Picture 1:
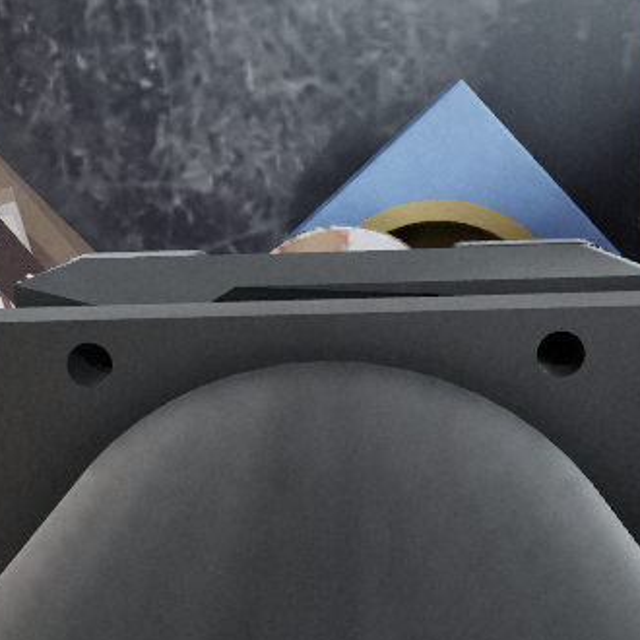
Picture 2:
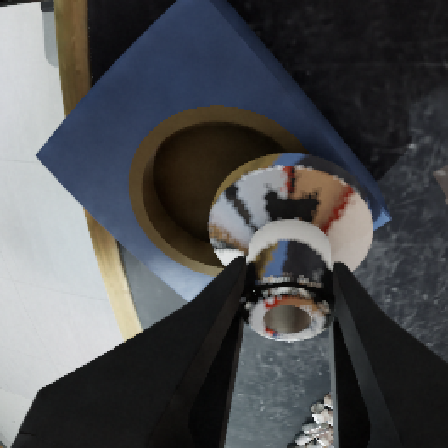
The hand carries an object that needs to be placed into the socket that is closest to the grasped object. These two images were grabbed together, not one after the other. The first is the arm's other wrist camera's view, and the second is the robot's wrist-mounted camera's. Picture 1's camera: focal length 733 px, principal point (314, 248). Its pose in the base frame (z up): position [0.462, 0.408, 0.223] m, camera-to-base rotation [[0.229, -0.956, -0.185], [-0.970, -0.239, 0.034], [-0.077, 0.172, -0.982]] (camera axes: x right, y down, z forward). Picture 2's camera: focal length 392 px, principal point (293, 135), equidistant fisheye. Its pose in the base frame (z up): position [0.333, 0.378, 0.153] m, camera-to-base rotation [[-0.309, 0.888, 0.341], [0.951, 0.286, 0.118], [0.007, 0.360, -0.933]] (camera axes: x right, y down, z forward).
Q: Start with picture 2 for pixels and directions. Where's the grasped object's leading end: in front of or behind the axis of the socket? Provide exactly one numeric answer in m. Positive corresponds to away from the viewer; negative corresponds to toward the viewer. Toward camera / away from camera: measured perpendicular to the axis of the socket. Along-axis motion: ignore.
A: 0.0004
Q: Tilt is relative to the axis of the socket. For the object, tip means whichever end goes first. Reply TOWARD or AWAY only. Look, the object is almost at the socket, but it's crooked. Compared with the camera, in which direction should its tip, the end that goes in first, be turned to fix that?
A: AWAY
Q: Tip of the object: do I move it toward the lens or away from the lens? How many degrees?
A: Away from the lens, 5°
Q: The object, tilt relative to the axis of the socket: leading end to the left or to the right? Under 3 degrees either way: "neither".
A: neither
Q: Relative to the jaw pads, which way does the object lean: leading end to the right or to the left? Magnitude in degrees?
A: 1 degree left
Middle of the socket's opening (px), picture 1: (436, 336)
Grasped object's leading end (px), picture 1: (342, 331)
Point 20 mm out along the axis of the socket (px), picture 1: (443, 360)
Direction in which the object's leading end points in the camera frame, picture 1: [0.06, -0.09, 0.99]
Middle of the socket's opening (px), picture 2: (222, 203)
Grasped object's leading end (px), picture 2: (291, 222)
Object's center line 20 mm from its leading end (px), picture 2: (289, 262)
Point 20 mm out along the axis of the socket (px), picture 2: (213, 234)
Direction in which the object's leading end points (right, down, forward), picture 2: [0.02, -0.44, 0.90]
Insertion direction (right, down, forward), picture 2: [-0.01, -0.36, 0.93]
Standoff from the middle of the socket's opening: 0.0059 m
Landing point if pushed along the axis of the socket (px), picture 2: (291, 214)
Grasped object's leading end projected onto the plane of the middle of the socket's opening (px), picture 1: (343, 325)
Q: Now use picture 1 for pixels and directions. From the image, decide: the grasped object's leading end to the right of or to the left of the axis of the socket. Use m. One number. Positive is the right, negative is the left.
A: -0.0246
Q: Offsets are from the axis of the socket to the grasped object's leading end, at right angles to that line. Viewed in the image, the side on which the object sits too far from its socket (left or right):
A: Left
